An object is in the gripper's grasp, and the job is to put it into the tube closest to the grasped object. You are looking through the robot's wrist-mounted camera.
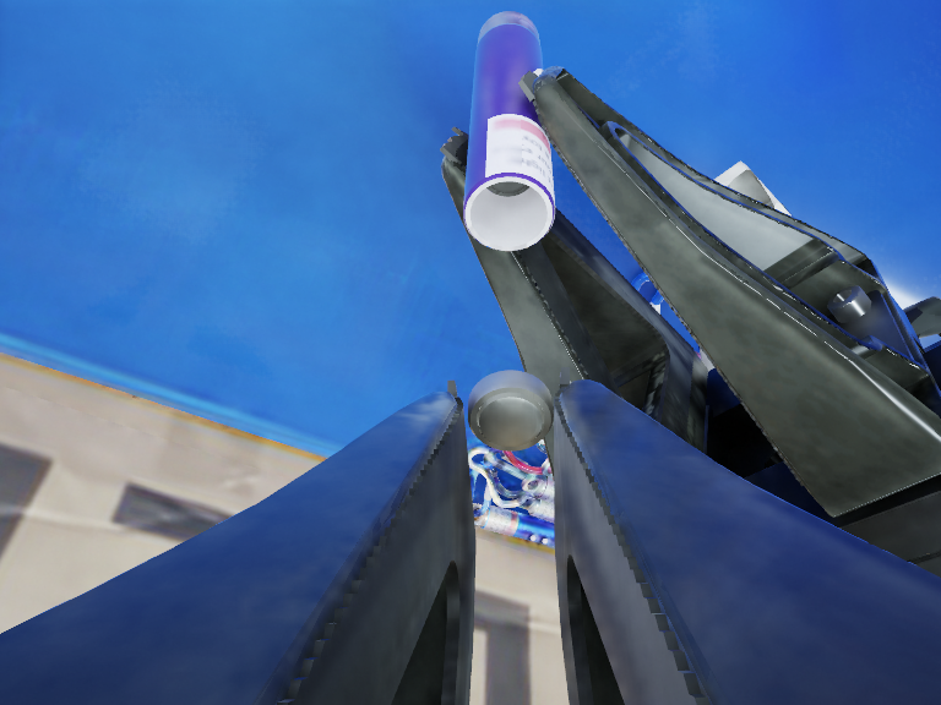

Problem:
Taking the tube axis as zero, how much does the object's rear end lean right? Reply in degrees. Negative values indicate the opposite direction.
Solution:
0
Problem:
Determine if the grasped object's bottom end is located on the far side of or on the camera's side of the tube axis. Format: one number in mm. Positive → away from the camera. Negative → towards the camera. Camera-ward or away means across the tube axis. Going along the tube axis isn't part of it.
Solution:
+0.3
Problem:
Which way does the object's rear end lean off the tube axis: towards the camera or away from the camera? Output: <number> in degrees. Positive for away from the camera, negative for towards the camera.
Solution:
-11
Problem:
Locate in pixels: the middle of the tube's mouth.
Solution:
(508, 214)
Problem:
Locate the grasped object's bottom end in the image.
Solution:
(510, 402)
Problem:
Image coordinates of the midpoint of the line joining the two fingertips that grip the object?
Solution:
(510, 438)
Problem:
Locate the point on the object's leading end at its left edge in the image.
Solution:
(468, 403)
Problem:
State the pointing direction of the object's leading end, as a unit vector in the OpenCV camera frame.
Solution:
[0.03, -0.54, 0.84]
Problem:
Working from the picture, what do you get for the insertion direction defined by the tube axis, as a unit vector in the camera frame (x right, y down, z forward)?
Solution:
[0.02, -0.69, 0.72]
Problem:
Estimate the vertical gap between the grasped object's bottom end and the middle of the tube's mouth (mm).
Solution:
35.2 mm
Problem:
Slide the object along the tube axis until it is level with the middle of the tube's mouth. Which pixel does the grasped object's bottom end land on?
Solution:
(506, 216)
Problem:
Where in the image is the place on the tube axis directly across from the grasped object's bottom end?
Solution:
(513, 400)
